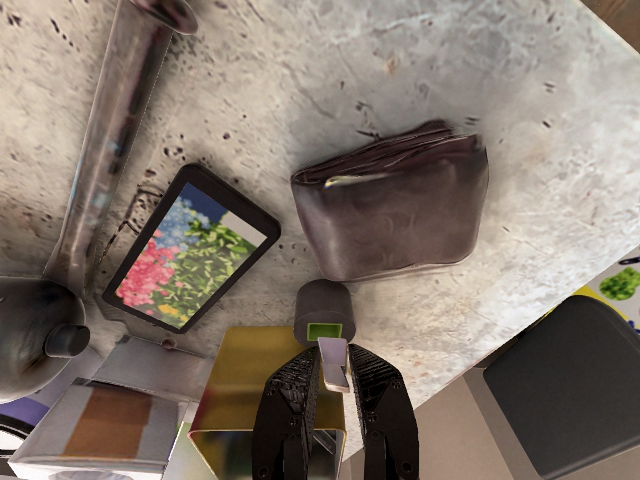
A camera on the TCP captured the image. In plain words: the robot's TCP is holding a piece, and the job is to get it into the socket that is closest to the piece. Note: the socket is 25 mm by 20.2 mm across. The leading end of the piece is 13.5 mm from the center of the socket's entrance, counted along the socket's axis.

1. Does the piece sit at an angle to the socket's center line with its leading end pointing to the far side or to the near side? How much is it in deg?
near side, 9 degrees

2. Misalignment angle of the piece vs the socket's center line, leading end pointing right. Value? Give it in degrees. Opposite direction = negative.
8

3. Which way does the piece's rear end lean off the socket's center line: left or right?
left

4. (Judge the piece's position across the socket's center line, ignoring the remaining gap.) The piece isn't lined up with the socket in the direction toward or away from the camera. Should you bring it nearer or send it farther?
Farther

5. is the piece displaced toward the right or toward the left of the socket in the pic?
toward the right

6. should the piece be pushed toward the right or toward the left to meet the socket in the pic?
toward the left

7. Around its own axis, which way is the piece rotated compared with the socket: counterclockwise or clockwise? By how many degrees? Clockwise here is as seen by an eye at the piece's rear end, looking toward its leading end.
counterclockwise, 8 degrees

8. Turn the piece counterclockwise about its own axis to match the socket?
no
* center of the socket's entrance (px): (324, 332)
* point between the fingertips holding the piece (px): (333, 348)
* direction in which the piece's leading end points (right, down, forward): [0.13, -0.67, 0.73]
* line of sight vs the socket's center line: 53 degrees
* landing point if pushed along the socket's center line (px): (332, 328)
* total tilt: 12 degrees
